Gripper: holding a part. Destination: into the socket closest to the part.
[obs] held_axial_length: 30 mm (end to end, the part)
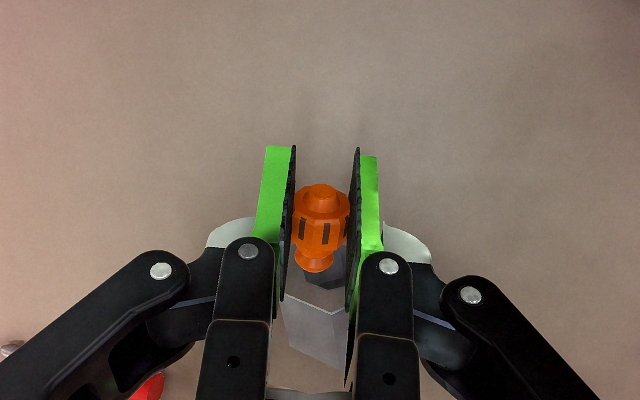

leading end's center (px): (313, 262)
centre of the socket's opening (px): (334, 265)
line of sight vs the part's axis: 47 degrees
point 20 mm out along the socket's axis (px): (327, 222)
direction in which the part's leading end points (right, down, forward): [-0.10, 0.80, 0.59]
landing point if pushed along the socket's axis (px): (316, 283)
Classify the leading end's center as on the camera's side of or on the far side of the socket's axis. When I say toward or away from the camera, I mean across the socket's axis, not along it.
camera's side
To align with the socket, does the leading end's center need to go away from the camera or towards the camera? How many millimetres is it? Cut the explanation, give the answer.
away, 7.5 mm
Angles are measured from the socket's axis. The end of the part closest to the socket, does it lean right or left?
It leans left.
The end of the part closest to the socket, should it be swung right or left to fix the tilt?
It should be swung right.
